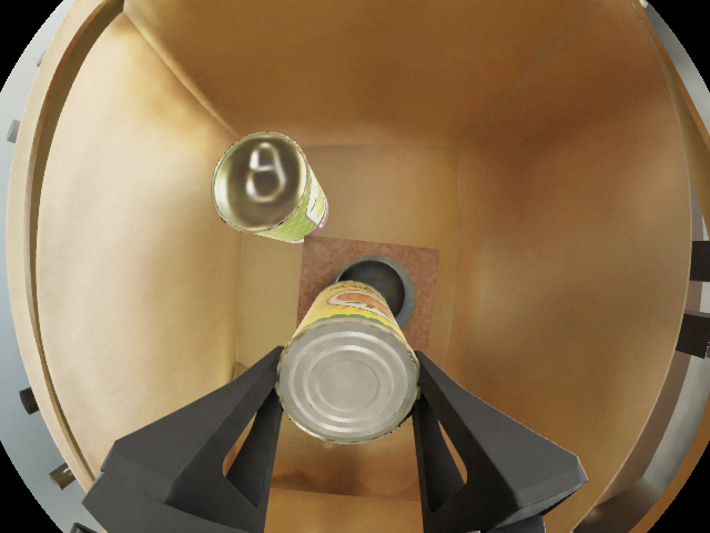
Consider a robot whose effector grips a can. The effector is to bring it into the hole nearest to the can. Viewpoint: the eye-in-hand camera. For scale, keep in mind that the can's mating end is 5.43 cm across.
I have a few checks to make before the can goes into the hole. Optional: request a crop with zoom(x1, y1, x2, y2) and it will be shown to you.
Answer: zoom(260, 220, 450, 410)
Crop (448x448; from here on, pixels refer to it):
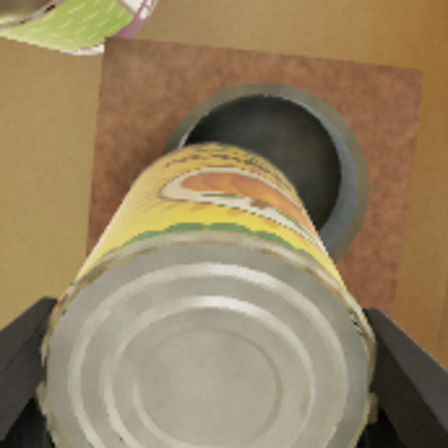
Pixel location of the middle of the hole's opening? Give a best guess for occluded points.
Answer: [263, 190]
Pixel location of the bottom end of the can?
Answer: [212, 237]
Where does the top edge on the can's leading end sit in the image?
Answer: [212, 141]
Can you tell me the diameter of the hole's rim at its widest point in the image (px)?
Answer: 190
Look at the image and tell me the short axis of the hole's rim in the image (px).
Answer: 186
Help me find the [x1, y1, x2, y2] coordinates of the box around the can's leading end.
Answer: [118, 142, 307, 324]
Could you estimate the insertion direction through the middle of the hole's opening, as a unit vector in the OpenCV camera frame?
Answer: [0.01, -0.02, 1.00]
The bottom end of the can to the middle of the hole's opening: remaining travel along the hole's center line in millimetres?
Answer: Unclear from nearly end-on: about 2 to 22 mm. A side view would help.
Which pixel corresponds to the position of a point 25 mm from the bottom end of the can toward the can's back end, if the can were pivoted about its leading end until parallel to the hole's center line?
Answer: [209, 259]
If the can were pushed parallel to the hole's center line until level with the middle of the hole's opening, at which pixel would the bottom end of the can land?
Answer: [213, 231]
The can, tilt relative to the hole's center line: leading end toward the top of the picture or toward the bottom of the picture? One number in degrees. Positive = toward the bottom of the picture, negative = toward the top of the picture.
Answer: -4
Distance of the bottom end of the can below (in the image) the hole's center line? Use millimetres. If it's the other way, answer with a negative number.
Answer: 12
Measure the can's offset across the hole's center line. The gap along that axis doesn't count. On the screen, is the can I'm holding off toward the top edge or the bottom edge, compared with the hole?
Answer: bottom
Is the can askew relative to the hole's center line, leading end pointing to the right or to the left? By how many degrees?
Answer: 1 degree left
